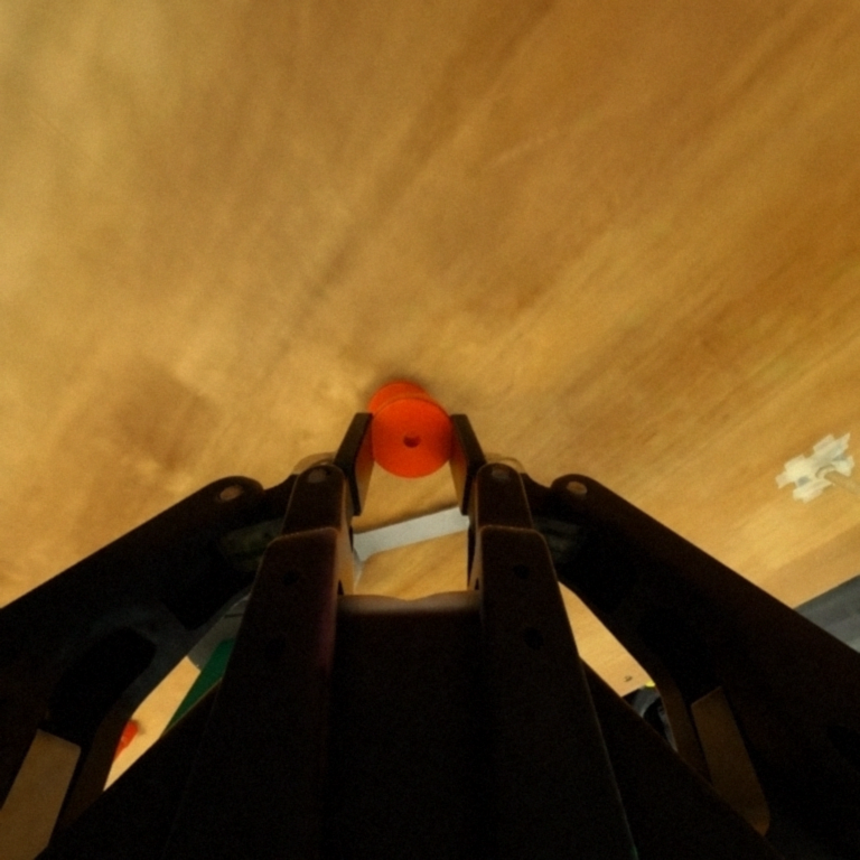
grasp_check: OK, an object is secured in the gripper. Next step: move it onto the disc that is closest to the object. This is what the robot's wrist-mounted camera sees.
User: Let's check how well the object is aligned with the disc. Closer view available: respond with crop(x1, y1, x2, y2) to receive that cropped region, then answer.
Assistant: crop(320, 350, 490, 520)
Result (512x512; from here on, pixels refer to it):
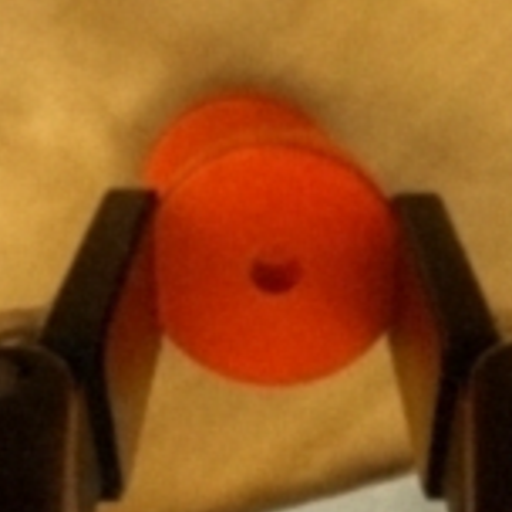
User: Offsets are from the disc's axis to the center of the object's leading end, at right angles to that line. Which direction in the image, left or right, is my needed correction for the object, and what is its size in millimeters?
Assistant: Left, 6 mm
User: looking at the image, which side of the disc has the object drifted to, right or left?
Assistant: right
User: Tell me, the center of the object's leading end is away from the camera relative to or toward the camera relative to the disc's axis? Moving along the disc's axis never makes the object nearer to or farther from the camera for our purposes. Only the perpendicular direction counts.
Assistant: toward
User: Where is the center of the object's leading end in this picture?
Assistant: [276, 246]
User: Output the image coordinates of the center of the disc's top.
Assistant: [244, 198]
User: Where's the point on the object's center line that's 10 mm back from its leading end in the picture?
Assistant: [275, 273]
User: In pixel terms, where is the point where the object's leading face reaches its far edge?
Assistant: [263, 353]
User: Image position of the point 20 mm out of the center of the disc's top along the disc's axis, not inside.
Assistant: [237, 238]
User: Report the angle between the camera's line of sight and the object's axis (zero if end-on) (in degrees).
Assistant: 22
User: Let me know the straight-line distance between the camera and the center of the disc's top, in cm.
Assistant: 14.1 cm
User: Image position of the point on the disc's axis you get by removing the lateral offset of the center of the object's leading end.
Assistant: [234, 253]
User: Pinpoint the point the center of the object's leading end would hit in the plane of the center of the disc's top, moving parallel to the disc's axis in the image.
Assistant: [278, 192]
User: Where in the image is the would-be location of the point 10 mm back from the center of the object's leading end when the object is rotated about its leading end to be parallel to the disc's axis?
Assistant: [275, 273]
